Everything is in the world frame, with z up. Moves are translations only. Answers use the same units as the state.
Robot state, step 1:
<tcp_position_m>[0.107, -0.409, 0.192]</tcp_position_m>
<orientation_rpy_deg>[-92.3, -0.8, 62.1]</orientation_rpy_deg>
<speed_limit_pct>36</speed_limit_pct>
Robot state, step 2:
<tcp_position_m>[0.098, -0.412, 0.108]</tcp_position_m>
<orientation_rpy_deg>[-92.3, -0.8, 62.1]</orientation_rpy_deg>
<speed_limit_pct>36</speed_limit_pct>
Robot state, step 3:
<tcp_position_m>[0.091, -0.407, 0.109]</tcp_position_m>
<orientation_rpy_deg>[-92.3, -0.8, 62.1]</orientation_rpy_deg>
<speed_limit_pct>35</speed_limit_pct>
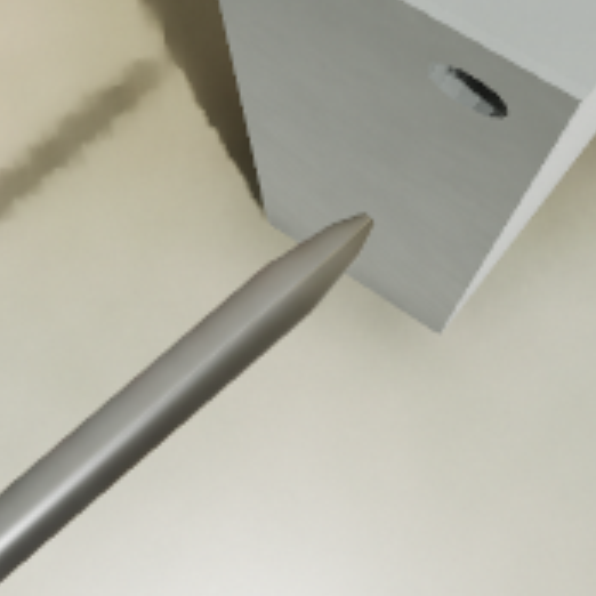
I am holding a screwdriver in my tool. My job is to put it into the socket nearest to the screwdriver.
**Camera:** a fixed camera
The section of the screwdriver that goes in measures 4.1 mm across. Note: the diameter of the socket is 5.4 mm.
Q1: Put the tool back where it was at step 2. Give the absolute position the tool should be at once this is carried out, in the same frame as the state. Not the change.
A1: [0.098, -0.412, 0.108]
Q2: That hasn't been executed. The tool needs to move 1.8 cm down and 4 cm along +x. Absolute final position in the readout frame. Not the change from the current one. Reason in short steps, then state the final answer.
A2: Now at [0.091, -0.407, 0.109]
Move by [0.040, 0.000, -0.018]
x: 0.091 + 0.040 = 0.131
y: -0.407 + 0.000 = -0.407
z: 0.109 - 0.018 = 0.091
=> [0.131, -0.407, 0.091]
